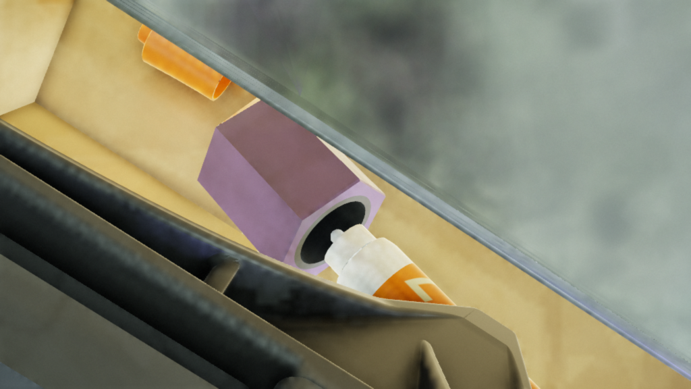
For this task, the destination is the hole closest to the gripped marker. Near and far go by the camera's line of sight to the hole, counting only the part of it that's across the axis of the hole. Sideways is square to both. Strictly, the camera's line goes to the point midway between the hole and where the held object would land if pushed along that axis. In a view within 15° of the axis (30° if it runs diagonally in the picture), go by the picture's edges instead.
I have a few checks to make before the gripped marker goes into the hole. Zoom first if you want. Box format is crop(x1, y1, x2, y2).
crop(250, 80, 440, 270)
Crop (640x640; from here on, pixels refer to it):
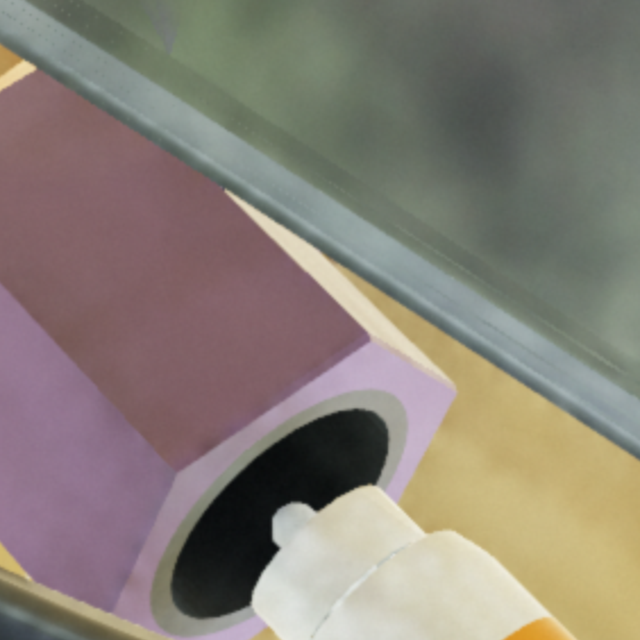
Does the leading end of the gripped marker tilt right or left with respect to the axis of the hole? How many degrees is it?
left, 1°
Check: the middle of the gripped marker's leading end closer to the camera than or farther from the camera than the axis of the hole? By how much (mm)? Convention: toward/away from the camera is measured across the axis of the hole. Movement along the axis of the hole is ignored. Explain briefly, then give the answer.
Leading end at (279, 510), hole at (282, 515)
Gap along the axis ≈ 2.0 mm
Pushed straight in, it lands at (262, 492)
Its miss has a component of 29.9 px closer to the camera
Scale that way ≈ 5.71 px/mm
Offset = 29.9 / 5.71 = 5.2 mm
Answer: closer, 5.2 mm
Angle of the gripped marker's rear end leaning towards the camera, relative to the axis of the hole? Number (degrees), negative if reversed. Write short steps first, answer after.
If it were straight, the gripped marker would be seen about 65° from end-on
It's seen about 71° from end-on
Its rear end leans 71 - 65 = 6° farther from the camera, so its leading end points closer to the camera
Answer: -6
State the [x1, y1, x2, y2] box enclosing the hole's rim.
[171, 409, 388, 618]
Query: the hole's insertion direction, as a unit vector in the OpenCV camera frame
[-0.63, -0.64, 0.44]
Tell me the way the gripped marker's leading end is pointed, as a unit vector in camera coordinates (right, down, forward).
[-0.67, -0.66, 0.34]
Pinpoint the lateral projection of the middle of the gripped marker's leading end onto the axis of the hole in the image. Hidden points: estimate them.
(299, 533)
